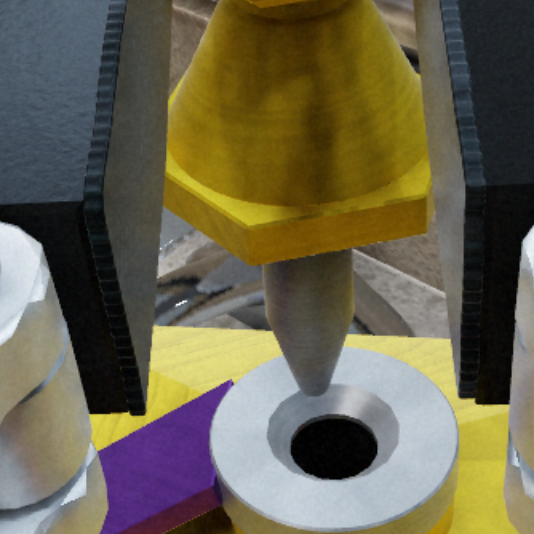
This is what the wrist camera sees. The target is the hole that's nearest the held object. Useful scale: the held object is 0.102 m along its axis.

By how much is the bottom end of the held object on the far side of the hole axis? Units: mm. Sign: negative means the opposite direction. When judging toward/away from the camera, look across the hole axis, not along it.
0
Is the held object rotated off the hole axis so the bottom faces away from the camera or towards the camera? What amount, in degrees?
Away, 1°
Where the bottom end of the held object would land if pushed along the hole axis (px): (316, 430)
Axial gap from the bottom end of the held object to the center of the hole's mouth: 8 mm
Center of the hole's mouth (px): (332, 431)
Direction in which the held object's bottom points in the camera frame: [0.08, 0.81, 0.57]
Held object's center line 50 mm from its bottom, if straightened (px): (290, 16)
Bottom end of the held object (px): (313, 385)
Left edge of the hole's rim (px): (271, 433)
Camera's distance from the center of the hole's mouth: 17.4 cm
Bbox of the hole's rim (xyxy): [272, 387, 394, 477]
